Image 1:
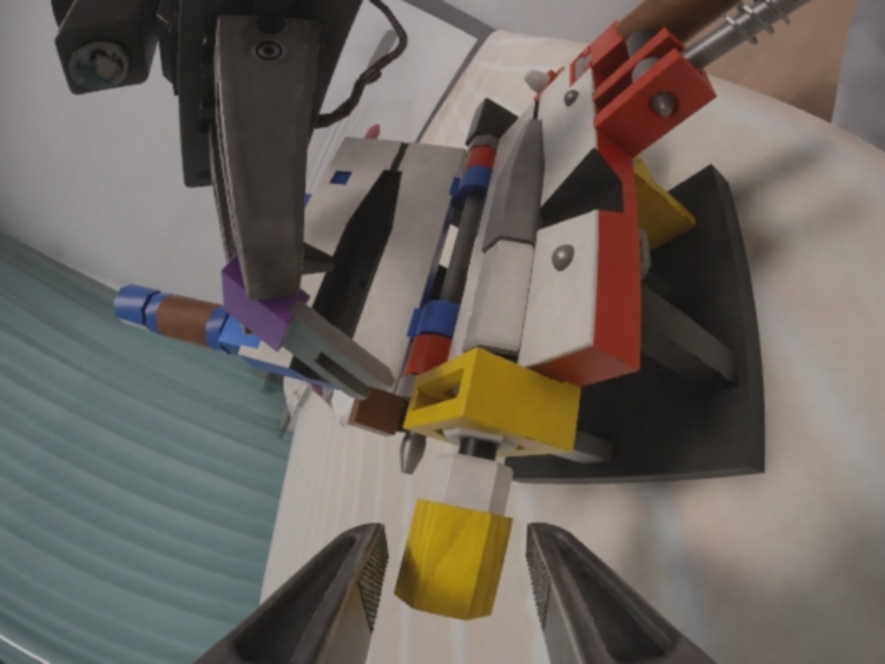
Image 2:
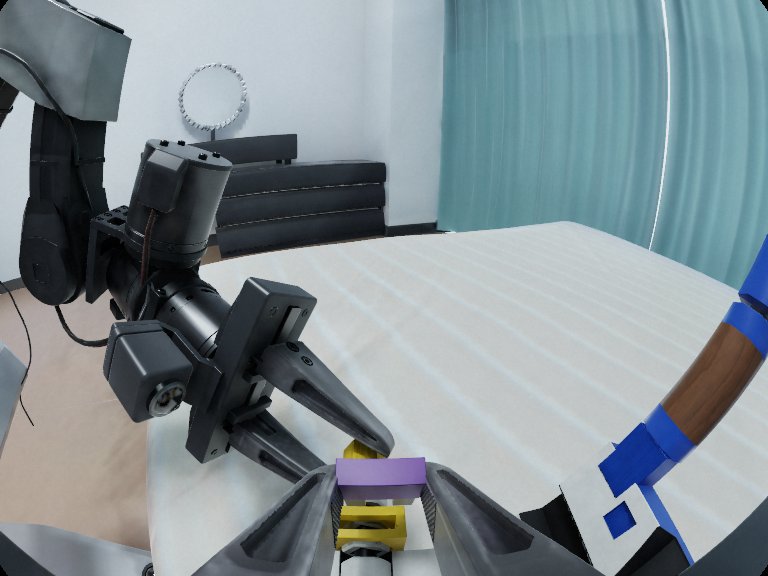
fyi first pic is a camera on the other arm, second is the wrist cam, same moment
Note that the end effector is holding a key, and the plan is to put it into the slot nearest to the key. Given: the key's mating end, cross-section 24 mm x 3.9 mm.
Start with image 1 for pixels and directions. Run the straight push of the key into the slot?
Not yet. Swing the key's back end 16° toward the bottom of the picture and 4° toward the viewer, pivoting on its leading end. Shift the key 4.6 mm toward the top of the picture and 4.2 mm toward the viewer. Then push it straight in.
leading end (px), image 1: [378, 391]
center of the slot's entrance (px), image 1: [435, 391]
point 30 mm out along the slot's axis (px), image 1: [312, 344]
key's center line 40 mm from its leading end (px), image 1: [240, 286]
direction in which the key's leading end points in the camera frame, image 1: [0.77, 0.60, 0.21]
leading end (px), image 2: [378, 502]
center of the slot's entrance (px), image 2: [365, 522]
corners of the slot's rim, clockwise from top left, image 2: [334, 514], [396, 515], [397, 528], [333, 528]
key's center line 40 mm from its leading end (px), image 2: [380, 474]
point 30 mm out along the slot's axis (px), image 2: [364, 487]
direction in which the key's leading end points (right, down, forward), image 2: [-0.03, 0.76, 0.65]
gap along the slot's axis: 11.8 mm
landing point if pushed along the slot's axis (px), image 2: [378, 515]
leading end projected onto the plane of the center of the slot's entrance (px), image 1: [422, 407]
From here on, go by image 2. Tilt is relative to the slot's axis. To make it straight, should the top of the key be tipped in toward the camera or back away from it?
It should be tipped 16 degrees back away from the camera.
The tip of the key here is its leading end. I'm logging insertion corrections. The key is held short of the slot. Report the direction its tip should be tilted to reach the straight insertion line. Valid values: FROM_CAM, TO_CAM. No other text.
TO_CAM
